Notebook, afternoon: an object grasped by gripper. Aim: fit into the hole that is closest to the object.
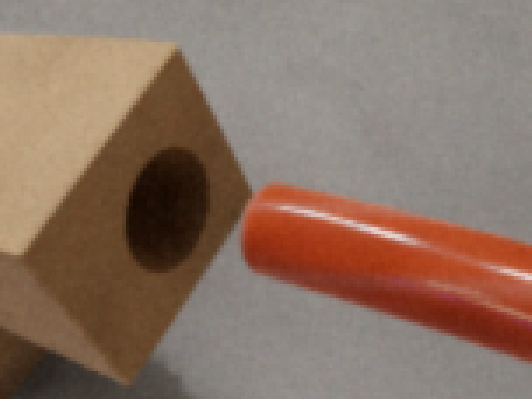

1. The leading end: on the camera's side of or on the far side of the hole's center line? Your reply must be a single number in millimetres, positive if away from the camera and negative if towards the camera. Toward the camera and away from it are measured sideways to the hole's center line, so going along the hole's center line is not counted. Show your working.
Leading end at (265, 228), hole at (170, 211)
Gap along the axis ≈ 12.9 mm
Pushed straight in, it lands at (159, 199)
Its miss has a component of 12.6 px towards the camera
Scale that way ≈ 6.07 px/mm
Offset = 12.6 / 6.07 = 2.1 mm
=> -2.1

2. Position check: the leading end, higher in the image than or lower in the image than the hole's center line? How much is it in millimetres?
higher, 0.8 mm

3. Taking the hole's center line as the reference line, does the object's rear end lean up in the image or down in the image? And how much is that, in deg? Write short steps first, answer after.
Leading end at (265, 228)
10 mm back along its center line: (360, 253)
If it were straight, that would be at (361, 256)
The difference has a component of 2.6 px up in the image
At about 11.77 px/mm, that's 2.6 / 11.77 = 0.2 mm
Its rear end leans asin(0.2 / 10) = 1° that way, so its leading end points down in the image
=> up, 1°
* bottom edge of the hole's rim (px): (154, 273)
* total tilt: 2°
